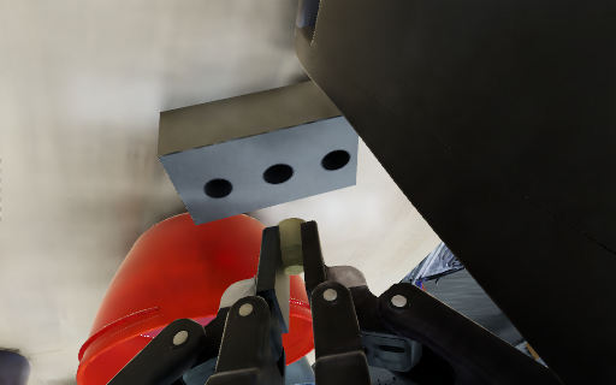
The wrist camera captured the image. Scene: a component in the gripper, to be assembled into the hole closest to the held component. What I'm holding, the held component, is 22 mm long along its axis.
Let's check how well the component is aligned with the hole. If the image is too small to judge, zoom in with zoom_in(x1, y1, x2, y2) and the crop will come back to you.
zoom_in(240, 120, 420, 300)
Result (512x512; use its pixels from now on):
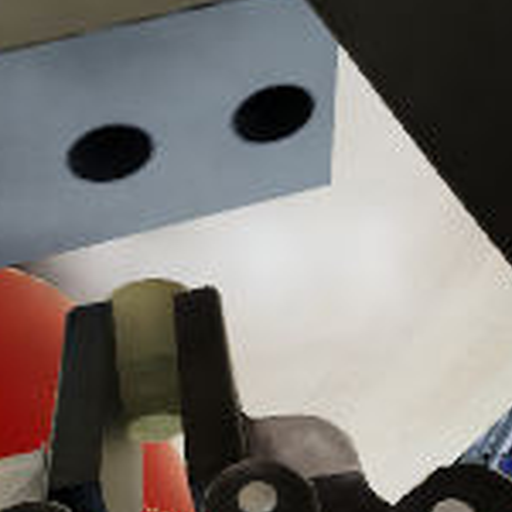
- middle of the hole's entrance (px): [110, 154]
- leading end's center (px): [149, 300]
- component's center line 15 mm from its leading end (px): [154, 385]
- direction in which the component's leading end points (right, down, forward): [-0.08, -0.72, 0.69]
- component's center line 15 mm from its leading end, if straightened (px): [173, 384]
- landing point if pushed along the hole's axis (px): [103, 142]
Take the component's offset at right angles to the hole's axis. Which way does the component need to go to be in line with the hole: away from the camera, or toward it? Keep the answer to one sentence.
It needs to go away from the camera.
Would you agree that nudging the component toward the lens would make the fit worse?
Yes
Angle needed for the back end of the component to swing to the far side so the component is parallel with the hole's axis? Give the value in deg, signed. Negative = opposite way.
3
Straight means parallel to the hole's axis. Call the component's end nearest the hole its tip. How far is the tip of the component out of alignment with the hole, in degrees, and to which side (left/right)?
10 degrees, right
